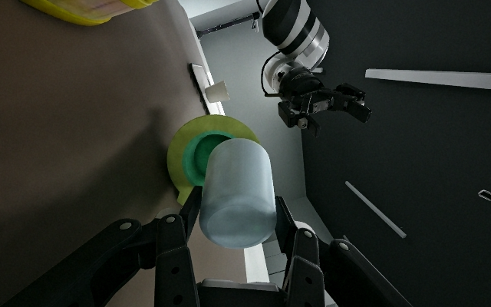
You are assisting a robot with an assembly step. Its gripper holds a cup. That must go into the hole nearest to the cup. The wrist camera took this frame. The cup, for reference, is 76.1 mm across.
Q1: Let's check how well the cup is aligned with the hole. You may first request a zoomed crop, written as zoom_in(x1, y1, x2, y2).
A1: zoom_in(120, 70, 320, 270)
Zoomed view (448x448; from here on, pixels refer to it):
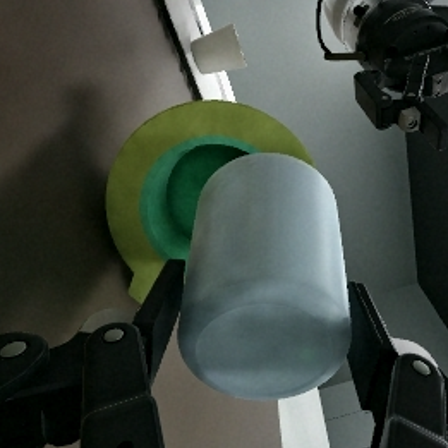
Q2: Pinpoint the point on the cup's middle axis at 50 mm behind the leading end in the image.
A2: [266, 282]
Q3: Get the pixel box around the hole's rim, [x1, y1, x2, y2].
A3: [147, 144, 283, 274]
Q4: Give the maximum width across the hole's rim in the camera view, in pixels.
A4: 137 px
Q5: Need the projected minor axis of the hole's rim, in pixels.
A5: 129 px
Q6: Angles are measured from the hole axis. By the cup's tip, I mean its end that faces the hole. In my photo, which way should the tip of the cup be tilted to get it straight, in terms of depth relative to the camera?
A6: Away from the camera
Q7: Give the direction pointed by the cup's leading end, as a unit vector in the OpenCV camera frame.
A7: [-0.03, -0.44, 0.90]
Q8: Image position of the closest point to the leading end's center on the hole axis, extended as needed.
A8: [211, 219]
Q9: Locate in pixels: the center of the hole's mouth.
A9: [216, 212]
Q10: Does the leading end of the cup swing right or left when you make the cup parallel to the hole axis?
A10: Right
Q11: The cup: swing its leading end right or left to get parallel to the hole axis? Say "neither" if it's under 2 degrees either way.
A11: Right
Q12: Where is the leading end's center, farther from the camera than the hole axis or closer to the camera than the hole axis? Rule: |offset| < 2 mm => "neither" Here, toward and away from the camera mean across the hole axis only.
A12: Closer
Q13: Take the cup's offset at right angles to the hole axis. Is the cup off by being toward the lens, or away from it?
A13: Toward the lens, 10.5 mm.
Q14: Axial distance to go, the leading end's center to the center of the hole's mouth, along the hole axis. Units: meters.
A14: Unclear from this far: roughly 0.0030 to 0.0240 m. A closer look would settle it.
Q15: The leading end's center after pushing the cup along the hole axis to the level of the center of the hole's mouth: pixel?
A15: [267, 210]
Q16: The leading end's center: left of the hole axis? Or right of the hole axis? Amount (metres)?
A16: Right, 0.0286 m
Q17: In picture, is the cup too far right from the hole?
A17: Yes
